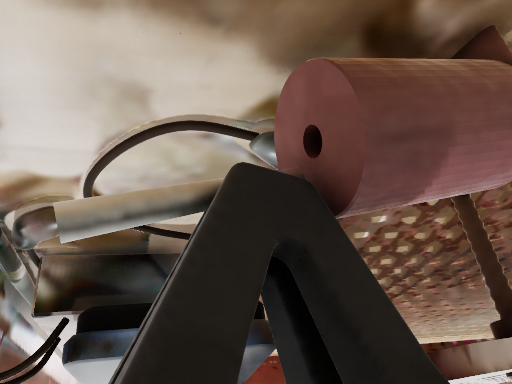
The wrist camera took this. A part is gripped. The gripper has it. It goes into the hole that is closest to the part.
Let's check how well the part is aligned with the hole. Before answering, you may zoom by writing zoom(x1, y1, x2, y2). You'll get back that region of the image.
zoom(130, 20, 400, 290)
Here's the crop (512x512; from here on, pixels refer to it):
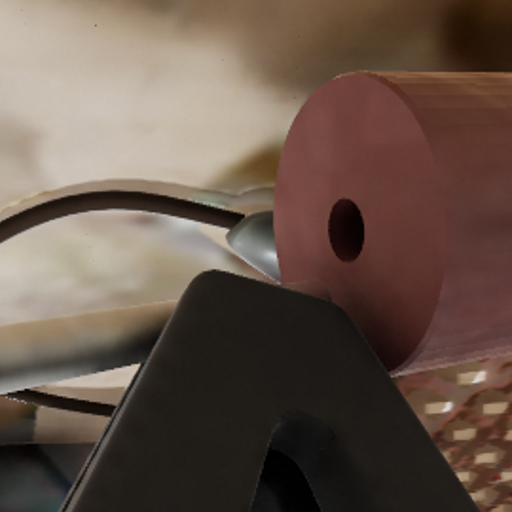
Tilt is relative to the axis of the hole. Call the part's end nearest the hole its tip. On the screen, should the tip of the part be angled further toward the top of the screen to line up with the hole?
No
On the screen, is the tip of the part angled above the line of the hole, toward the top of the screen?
Yes
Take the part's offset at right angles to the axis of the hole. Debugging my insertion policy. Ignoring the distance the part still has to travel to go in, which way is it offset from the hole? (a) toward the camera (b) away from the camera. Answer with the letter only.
b
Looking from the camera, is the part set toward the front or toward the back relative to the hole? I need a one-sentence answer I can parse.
It is set toward the back.
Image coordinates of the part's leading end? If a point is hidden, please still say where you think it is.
(319, 300)
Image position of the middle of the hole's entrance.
(345, 230)
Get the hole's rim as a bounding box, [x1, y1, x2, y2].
[328, 198, 364, 262]
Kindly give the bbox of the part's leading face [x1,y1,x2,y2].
[307, 278, 331, 322]
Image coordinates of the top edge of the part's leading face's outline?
(316, 278)
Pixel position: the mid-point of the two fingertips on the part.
(252, 315)
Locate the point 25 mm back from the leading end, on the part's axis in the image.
(58, 348)
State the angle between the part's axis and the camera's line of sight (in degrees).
59°
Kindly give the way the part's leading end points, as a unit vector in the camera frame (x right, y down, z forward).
[0.89, -0.17, 0.43]
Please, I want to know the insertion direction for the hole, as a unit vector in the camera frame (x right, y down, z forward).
[0.89, -0.13, 0.43]
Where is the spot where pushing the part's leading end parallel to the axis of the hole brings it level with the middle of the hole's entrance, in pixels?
(337, 298)
